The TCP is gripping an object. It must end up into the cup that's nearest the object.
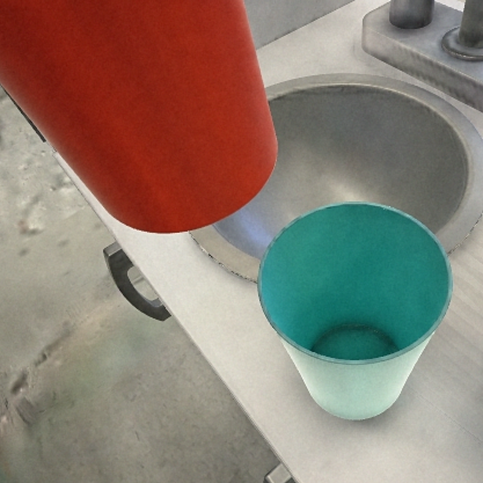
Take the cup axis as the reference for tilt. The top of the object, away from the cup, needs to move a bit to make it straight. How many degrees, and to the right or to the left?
2° to the right

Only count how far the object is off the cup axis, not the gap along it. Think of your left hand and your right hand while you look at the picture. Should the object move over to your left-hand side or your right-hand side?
It should move over to the right-hand side.

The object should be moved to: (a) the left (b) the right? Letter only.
b

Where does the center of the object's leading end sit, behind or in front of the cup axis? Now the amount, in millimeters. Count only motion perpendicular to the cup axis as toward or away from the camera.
9.2 mm behind

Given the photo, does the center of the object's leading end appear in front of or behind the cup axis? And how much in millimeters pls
9.2 mm behind

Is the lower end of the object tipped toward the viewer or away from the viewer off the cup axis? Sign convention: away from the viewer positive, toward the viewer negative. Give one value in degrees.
1
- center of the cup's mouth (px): [353, 272]
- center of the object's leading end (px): [190, 166]
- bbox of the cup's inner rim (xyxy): [261, 204, 448, 359]
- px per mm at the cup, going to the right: 3.9
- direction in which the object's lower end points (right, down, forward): [0.11, 0.52, 0.85]

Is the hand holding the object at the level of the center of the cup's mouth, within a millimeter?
no
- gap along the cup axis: 34.5 mm
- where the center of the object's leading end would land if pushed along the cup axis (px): [235, 268]
